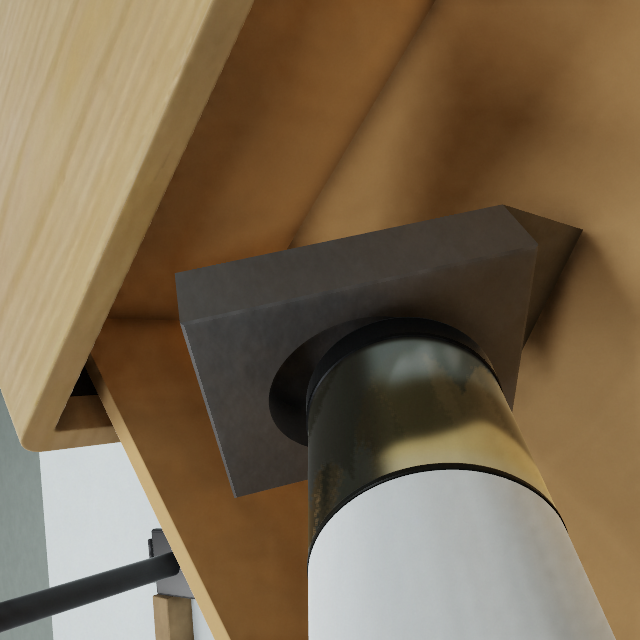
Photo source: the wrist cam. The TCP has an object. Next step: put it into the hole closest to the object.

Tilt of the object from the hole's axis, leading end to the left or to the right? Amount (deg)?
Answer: right, 7 degrees
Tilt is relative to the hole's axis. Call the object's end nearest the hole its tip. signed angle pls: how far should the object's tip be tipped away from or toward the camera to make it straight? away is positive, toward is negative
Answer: -16°
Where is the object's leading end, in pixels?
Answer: (401, 399)
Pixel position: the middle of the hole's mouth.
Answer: (360, 388)
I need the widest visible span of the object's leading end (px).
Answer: 191 px
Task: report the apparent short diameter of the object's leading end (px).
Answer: 157 px
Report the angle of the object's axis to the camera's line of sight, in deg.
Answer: 35 degrees
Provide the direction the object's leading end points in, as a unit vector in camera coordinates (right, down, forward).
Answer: [-0.01, -0.46, 0.89]
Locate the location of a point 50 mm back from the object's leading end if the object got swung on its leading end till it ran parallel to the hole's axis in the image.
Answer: (462, 535)
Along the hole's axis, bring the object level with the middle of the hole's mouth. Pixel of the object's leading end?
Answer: (390, 376)
